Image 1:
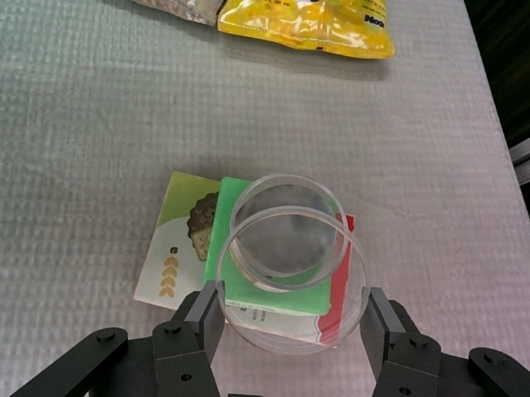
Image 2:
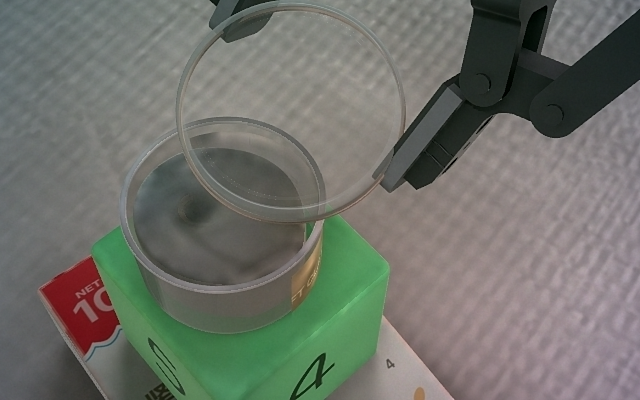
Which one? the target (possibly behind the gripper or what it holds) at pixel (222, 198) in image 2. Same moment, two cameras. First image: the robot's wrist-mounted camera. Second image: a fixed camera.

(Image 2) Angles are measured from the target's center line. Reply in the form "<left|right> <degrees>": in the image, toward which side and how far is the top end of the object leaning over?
left 5
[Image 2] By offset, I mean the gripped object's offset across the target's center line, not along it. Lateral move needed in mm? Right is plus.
-20.9 mm
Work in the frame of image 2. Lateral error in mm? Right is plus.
20.9 mm
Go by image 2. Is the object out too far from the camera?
Yes
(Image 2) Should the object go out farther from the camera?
No
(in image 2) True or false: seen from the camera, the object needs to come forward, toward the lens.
True
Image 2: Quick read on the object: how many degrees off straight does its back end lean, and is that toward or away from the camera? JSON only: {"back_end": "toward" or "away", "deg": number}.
{"back_end": "toward", "deg": 19}
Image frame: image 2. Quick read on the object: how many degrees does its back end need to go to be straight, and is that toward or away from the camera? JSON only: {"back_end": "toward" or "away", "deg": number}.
{"back_end": "away", "deg": 19}
